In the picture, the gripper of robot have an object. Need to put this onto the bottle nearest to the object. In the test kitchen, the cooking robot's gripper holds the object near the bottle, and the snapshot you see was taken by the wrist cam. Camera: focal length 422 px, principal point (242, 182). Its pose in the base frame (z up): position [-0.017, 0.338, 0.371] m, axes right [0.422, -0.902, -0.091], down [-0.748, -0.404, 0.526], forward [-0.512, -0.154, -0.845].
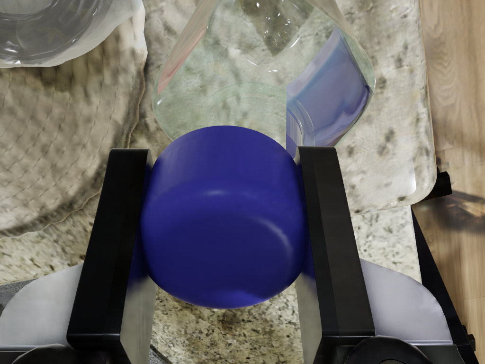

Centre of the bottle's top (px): (247, 171)
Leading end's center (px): (225, 191)
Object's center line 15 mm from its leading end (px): (224, 242)
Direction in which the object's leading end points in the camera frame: [-0.01, -0.59, 0.81]
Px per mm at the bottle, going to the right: 4.4
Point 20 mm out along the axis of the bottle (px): (238, 225)
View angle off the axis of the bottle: 31 degrees
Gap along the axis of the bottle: 9.4 mm
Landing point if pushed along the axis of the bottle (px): (230, 168)
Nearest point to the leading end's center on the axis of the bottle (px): (243, 193)
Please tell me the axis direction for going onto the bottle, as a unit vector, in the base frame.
[0.00, 0.00, -1.00]
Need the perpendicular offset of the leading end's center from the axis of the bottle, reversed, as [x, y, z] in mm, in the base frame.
[1.2, -3.6, 0.0]
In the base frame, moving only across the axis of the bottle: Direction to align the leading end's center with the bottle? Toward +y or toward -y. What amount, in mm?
3.6 mm -y
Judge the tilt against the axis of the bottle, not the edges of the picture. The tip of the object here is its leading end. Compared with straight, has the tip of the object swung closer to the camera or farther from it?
closer
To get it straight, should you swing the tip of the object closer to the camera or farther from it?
farther
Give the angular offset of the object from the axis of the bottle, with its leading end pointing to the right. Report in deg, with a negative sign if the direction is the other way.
-7
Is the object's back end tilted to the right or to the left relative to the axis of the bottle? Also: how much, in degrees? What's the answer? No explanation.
7 degrees right
